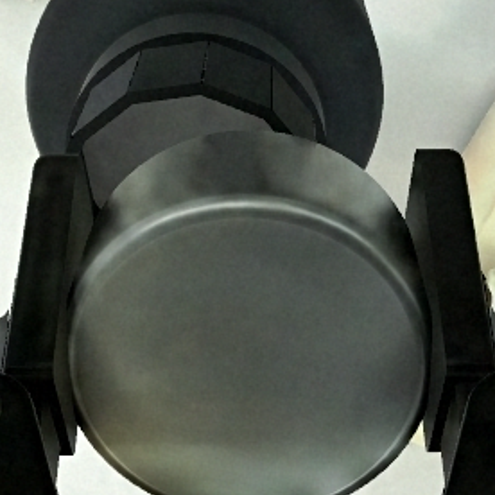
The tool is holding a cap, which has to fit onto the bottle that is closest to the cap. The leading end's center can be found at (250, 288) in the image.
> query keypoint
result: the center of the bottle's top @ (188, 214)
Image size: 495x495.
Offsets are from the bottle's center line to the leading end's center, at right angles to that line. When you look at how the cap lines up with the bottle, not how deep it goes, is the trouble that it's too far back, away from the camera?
Yes
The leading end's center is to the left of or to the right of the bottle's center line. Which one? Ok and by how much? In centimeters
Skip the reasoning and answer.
1.03 cm right
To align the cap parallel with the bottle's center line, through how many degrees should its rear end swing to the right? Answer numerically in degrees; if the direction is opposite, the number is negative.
1.3
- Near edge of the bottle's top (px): (195, 82)
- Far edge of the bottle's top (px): (181, 333)
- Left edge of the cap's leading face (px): (82, 274)
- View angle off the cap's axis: 27.3°
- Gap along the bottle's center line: 1.54 cm
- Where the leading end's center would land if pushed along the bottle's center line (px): (250, 242)
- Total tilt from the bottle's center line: 1.7°
